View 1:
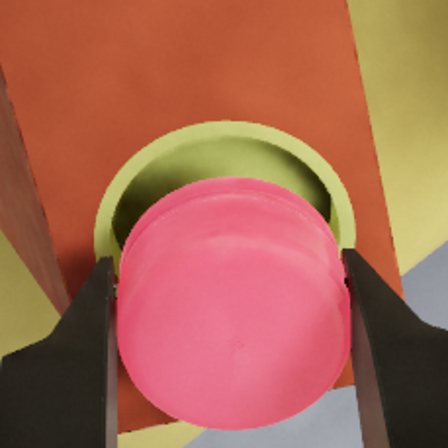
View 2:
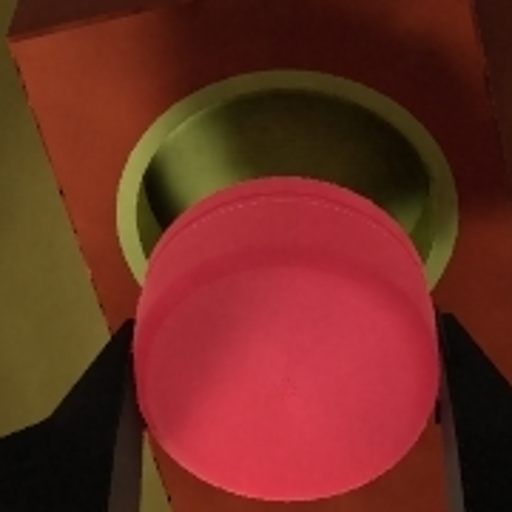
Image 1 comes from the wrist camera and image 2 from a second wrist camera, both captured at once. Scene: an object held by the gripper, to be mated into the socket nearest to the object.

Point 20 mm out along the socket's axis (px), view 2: (282, 317)
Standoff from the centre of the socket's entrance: 13.6 mm
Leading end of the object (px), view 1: (230, 271)
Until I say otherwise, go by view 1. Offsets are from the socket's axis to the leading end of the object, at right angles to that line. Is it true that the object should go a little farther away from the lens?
Yes
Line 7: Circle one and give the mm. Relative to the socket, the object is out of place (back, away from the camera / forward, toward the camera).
Forward, toward the camera, 2.2 mm
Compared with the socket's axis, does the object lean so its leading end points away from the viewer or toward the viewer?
Toward
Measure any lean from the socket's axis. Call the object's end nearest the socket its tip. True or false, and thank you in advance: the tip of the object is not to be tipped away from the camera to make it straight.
False
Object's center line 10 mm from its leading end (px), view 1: (233, 310)
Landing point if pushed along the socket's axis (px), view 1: (224, 228)
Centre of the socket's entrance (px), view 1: (225, 241)
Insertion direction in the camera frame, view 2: [0.16, -0.54, 0.83]
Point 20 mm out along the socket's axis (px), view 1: (232, 307)
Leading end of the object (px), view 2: (283, 300)
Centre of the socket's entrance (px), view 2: (284, 220)
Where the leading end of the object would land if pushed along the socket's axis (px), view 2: (284, 235)
